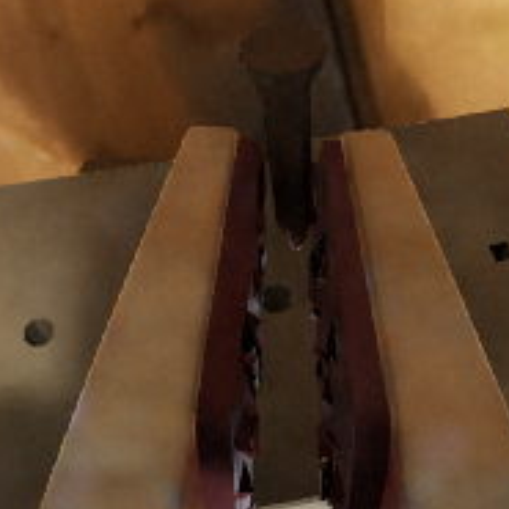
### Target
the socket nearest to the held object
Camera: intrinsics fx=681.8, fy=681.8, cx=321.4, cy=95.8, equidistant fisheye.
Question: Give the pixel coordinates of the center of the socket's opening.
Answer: (276, 298)
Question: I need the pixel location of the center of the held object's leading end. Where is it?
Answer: (295, 247)
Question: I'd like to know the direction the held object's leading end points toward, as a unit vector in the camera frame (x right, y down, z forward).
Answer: [0.02, 0.80, 0.61]
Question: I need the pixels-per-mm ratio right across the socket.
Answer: 6.6
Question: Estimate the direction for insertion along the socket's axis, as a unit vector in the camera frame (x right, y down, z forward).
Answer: [-0.01, 0.74, 0.67]
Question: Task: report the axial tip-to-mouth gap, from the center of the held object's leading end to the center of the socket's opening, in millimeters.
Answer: 24.4 mm
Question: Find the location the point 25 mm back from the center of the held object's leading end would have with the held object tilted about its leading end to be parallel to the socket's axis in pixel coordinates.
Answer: (291, 85)
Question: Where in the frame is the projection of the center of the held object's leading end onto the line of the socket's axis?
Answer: (268, 197)
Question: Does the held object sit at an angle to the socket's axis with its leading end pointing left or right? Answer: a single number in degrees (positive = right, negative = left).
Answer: +1
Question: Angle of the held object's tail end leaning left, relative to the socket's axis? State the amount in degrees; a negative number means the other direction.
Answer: +1
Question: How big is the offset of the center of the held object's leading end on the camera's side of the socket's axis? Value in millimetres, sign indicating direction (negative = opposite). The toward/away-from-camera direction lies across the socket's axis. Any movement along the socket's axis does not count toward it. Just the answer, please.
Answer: +7.7
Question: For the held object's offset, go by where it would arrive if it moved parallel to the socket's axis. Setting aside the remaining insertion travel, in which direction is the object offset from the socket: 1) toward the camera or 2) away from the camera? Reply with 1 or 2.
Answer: 1
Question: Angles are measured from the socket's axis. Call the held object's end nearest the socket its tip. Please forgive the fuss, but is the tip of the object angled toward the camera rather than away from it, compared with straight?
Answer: Yes
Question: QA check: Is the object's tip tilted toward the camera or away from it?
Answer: The tip is tilted 5° toward the camera.
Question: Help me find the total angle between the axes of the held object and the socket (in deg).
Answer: 5°
